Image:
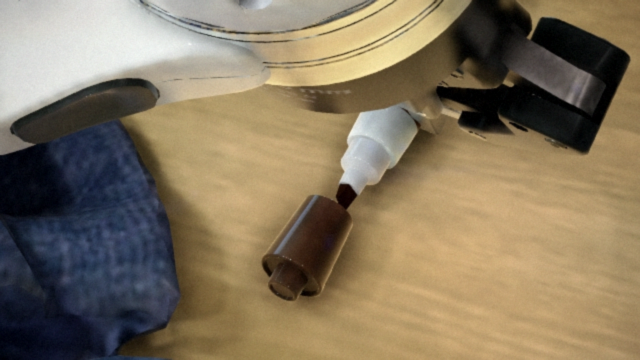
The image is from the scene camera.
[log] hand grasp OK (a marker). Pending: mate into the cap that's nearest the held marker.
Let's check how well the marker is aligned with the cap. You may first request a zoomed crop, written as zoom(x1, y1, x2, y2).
zoom(280, 120, 420, 260)
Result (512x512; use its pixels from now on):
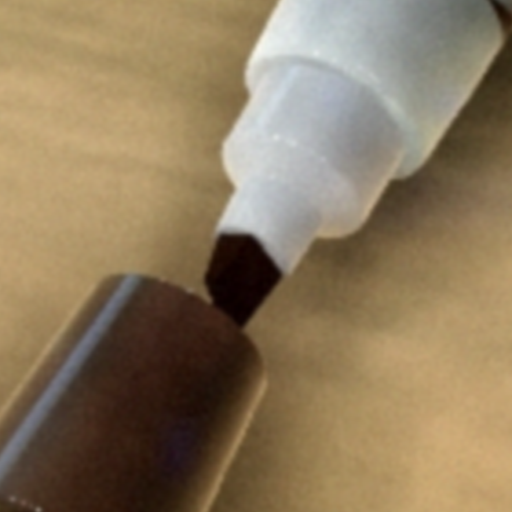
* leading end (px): x=217, y=322
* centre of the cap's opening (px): x=179, y=335
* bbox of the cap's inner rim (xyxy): [98, 277, 260, 393]
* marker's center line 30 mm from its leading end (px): x=390, y=30
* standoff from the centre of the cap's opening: 2.8 mm
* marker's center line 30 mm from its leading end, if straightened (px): x=390, y=28
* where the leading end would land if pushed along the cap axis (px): x=200, y=351
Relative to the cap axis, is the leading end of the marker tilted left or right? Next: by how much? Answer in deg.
left, 0.1°
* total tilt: 0.2°
